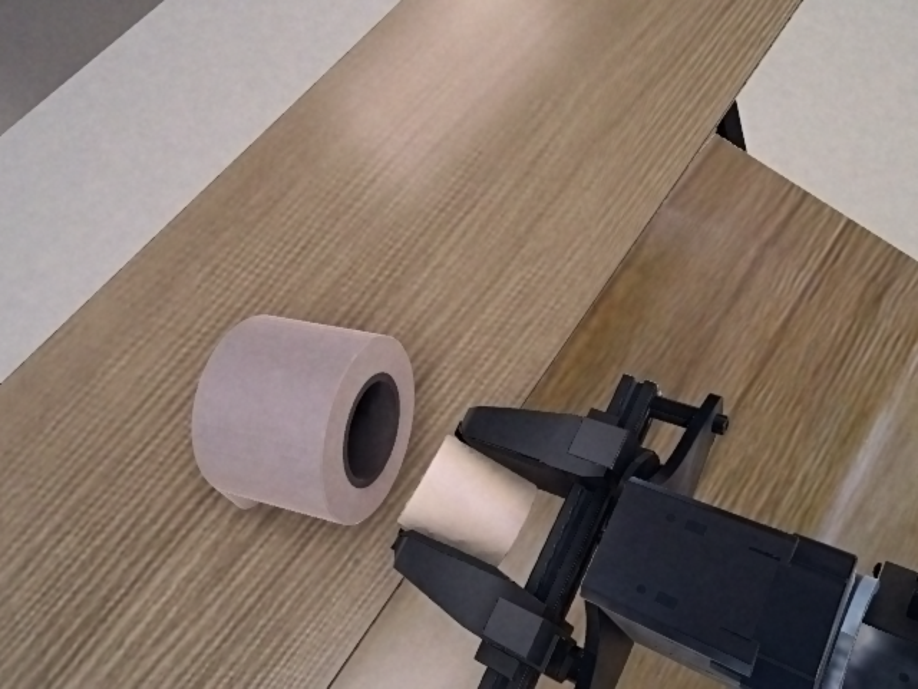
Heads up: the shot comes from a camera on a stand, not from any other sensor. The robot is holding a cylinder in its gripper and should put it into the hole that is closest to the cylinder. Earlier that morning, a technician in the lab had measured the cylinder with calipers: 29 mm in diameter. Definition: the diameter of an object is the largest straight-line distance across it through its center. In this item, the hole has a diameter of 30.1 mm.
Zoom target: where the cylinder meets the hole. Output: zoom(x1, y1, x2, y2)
zoom(300, 330, 580, 610)
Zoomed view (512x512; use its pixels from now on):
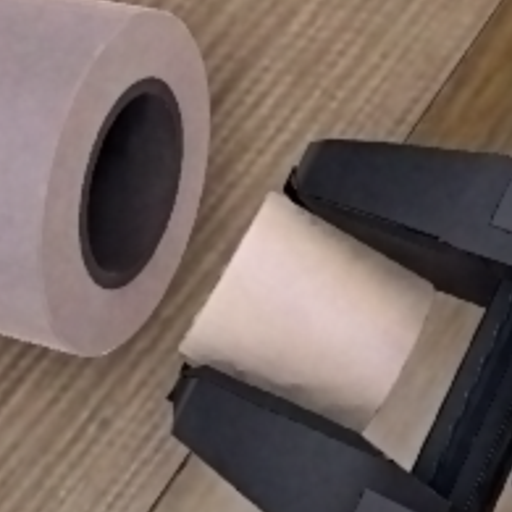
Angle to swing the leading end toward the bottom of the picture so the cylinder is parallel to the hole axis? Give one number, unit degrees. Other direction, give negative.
17
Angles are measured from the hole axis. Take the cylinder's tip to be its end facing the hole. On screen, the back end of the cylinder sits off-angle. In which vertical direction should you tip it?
Up
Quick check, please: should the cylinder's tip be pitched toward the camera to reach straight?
No
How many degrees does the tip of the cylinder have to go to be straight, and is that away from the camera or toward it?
22°, away from the camera
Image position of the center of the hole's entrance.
[134, 183]
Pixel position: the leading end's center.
[224, 268]
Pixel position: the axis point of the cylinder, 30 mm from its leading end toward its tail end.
[387, 364]
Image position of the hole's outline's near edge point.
[93, 171]
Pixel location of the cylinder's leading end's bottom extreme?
[177, 349]
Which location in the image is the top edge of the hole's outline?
[156, 93]
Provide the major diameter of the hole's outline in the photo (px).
187 px
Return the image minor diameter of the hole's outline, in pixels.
81 px
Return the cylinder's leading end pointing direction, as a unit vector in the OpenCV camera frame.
[-0.86, -0.50, 0.03]
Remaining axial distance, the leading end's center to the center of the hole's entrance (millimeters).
17.8 mm
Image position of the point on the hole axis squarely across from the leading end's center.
[233, 205]
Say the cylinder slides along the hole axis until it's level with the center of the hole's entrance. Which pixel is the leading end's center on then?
[125, 244]
